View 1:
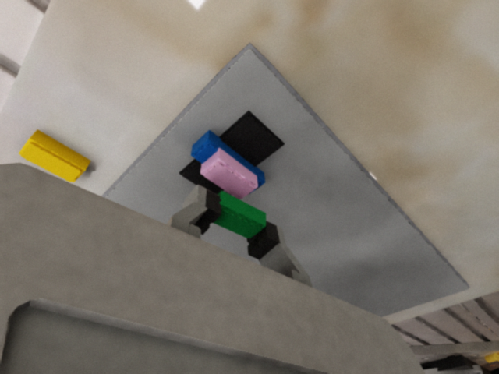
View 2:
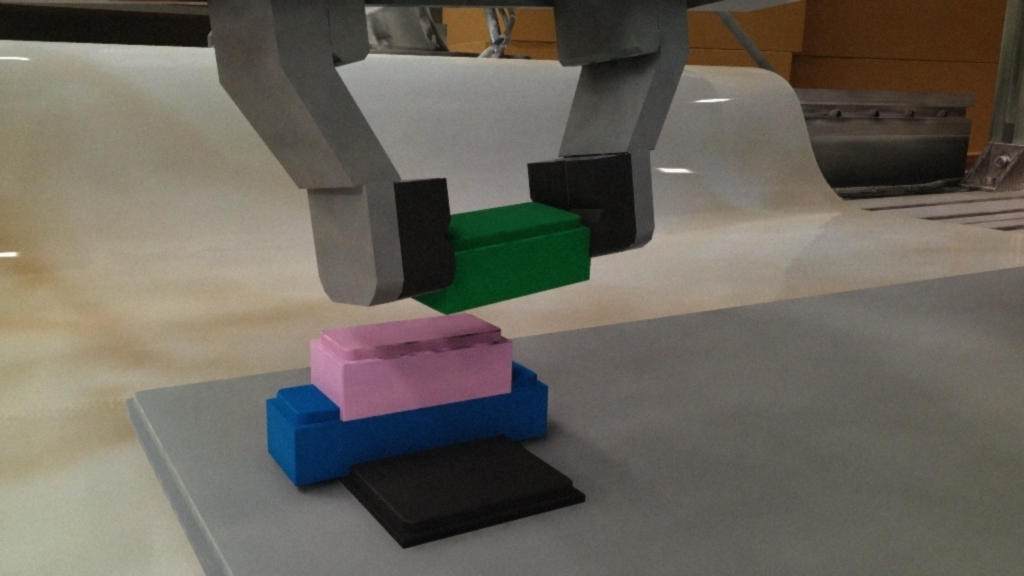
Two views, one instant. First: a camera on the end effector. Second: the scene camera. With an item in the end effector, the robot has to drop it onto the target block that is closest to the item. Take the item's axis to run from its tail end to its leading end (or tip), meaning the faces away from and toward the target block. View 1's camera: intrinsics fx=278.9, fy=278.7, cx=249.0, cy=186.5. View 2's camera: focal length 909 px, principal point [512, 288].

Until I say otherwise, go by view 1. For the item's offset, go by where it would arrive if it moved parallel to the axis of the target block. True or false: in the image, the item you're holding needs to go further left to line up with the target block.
True

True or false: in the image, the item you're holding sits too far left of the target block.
False

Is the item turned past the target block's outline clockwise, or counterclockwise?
counterclockwise

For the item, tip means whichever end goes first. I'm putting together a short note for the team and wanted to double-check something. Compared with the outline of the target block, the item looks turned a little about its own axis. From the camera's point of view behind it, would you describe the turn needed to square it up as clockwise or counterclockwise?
Clockwise

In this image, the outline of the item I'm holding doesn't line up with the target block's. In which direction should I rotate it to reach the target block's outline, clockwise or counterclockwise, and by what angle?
Clockwise, 10°.

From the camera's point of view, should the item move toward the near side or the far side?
Toward the near side.

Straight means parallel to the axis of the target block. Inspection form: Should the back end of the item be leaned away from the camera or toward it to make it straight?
The back end should be leaned 2° toward the camera.

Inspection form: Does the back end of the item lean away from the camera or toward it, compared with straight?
The back end leans 2° away from the camera.

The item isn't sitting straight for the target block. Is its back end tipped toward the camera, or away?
Away

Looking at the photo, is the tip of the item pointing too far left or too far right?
It's pointing too far right.

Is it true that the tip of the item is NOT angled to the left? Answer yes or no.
yes

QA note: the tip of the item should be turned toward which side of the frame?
Left
